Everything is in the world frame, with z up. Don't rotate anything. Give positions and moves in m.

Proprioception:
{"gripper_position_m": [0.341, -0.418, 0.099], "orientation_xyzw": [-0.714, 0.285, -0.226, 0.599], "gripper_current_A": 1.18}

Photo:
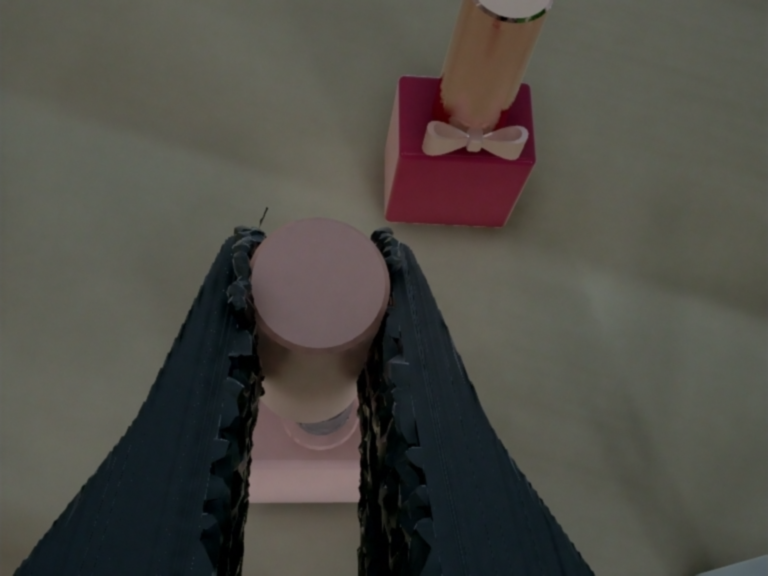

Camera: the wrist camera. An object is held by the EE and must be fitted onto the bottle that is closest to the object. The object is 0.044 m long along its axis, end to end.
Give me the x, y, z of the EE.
[0.341, -0.418, 0.099]
